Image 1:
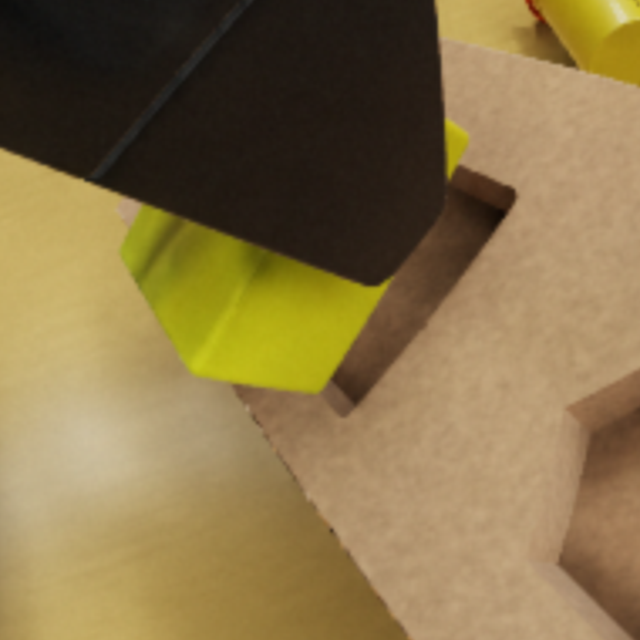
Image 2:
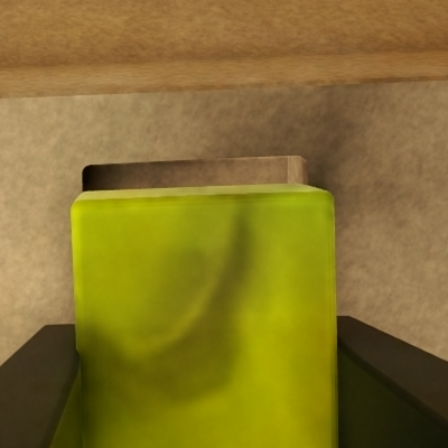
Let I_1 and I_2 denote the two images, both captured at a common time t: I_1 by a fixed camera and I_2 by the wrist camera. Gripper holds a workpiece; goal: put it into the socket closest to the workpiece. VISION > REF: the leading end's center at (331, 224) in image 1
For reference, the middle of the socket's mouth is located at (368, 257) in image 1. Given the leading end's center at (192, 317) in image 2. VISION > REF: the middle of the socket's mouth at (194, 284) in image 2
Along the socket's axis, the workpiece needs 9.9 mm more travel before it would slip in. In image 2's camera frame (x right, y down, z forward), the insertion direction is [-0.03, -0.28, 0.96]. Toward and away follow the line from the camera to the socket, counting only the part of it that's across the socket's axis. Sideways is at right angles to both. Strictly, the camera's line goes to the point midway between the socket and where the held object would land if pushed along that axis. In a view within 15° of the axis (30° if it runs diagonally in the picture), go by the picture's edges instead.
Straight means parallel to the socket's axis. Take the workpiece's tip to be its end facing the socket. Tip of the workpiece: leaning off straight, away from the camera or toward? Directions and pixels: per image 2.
Away

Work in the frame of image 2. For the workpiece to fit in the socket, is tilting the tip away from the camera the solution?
No

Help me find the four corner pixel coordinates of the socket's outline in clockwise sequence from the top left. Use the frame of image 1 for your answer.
(380, 128), (521, 192), (343, 423), (244, 305)

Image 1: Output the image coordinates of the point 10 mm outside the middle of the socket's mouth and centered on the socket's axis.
(322, 220)

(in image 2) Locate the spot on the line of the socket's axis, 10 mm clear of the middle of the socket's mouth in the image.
(206, 314)

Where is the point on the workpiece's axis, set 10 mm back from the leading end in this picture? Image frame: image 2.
(203, 337)

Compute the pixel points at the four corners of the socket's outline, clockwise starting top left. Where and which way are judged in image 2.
(79, 164), (308, 154), (301, 394), (88, 404)

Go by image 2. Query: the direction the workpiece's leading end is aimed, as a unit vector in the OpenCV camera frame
[0.00, -0.10, 1.00]

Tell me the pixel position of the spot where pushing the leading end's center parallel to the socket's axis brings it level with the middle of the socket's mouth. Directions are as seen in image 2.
(181, 287)

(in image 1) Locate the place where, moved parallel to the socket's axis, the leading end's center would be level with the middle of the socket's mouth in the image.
(377, 261)

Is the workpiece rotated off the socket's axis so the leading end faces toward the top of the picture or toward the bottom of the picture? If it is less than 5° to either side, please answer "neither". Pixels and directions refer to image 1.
up

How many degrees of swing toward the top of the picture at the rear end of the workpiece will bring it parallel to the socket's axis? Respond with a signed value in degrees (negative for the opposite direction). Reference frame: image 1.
10.8
